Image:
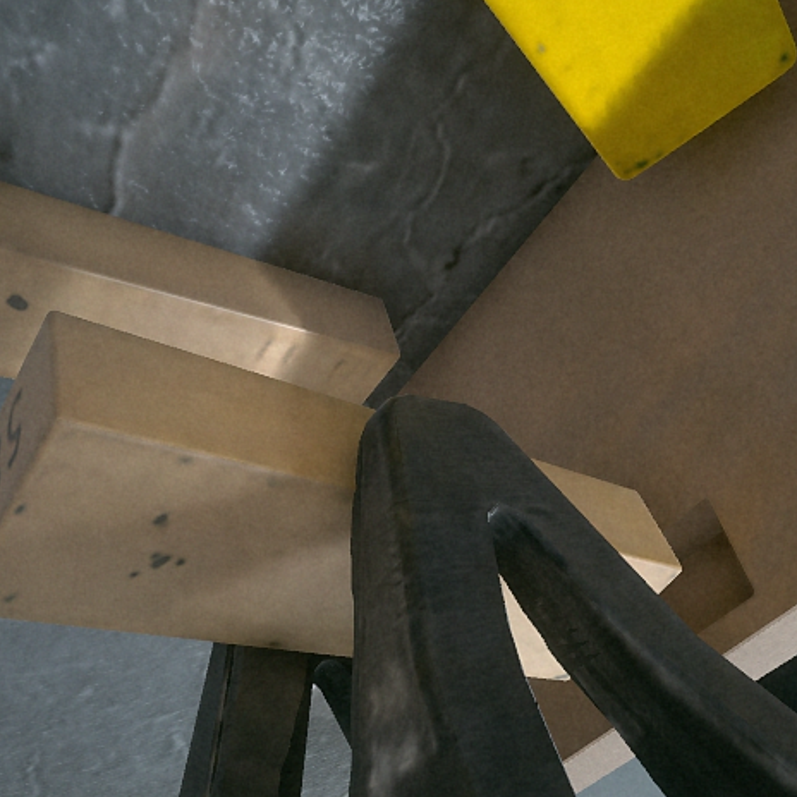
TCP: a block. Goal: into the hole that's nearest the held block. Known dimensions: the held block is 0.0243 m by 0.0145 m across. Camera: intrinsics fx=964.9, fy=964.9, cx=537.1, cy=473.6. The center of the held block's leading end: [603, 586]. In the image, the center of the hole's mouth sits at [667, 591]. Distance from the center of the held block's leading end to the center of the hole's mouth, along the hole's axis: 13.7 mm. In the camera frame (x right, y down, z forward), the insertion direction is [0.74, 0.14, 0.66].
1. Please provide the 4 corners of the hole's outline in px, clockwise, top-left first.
[592, 588], [707, 495], [755, 593], [629, 682]
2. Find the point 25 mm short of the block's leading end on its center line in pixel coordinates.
[459, 556]
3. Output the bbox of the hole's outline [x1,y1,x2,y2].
[592, 495, 755, 682]
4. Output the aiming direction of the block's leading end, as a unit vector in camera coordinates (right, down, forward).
[0.73, 0.22, 0.64]
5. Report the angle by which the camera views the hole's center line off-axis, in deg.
40
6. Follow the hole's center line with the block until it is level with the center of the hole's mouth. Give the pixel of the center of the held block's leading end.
[669, 592]
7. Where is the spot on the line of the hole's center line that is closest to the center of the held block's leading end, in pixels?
[602, 585]
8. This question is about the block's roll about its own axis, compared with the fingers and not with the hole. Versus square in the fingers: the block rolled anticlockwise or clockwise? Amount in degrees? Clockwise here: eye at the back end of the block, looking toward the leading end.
10° anticlockwise
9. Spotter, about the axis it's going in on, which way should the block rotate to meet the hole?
Clockwise
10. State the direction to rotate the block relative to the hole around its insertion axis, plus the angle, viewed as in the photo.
clockwise, 9°
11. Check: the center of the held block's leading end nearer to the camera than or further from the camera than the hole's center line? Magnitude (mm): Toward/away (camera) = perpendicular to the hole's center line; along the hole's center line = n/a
0.3 mm nearer
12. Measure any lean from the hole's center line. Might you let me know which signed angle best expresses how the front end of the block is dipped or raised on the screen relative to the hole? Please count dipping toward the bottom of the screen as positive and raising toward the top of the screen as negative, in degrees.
+5°
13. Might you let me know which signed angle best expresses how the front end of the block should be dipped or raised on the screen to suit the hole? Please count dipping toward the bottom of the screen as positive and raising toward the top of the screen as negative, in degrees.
-5°
